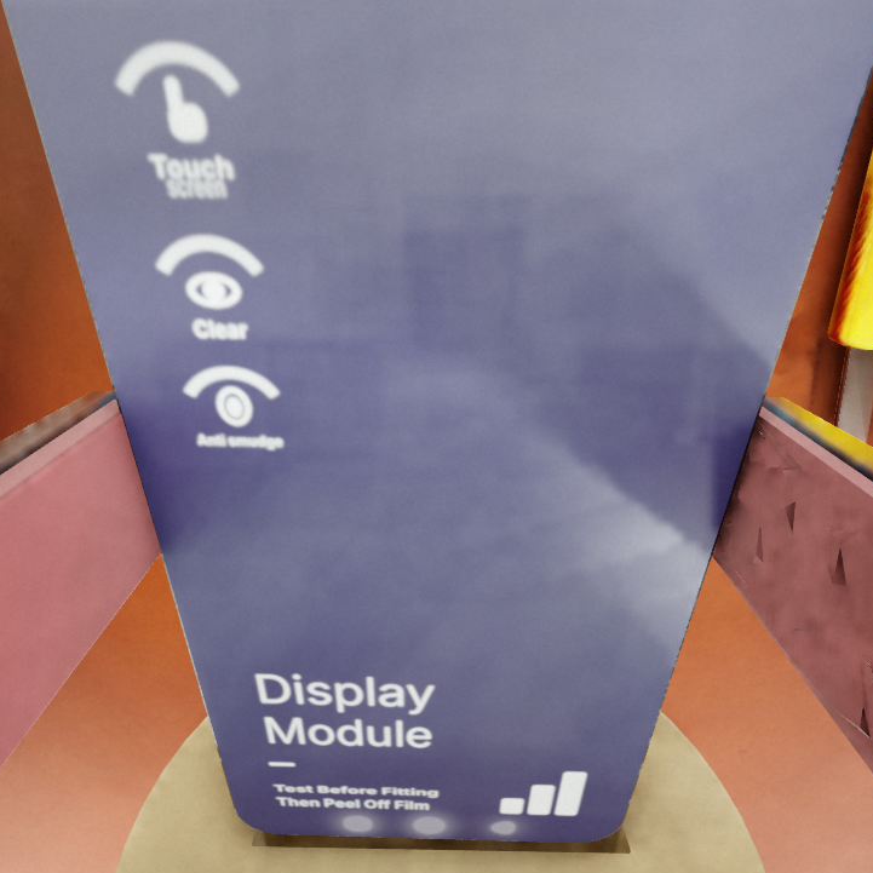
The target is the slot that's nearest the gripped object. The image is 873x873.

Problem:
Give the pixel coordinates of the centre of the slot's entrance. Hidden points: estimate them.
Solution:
[440, 828]
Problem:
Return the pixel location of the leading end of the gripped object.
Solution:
[427, 821]
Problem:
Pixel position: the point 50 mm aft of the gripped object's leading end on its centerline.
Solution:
[431, 652]
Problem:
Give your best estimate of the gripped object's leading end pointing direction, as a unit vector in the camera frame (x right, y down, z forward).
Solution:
[-0.01, 0.85, 0.53]
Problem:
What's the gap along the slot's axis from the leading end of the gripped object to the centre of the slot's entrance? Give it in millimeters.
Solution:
2 mm
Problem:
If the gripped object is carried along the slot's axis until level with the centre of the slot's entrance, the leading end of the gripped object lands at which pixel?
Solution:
[427, 828]
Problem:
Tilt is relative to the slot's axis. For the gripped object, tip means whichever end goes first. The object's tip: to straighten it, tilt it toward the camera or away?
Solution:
Toward, by 4°.
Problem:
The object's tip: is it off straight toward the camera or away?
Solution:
Away, by 4°.
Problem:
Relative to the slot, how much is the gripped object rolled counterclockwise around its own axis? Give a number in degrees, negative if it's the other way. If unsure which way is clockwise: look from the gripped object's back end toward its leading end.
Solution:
0
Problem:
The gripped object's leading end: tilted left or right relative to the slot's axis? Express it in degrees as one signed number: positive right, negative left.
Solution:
0
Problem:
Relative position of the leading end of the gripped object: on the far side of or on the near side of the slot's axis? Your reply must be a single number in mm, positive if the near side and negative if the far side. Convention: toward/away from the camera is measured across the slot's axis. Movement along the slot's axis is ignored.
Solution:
0
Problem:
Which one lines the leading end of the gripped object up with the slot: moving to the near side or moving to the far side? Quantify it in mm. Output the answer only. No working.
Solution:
0 mm
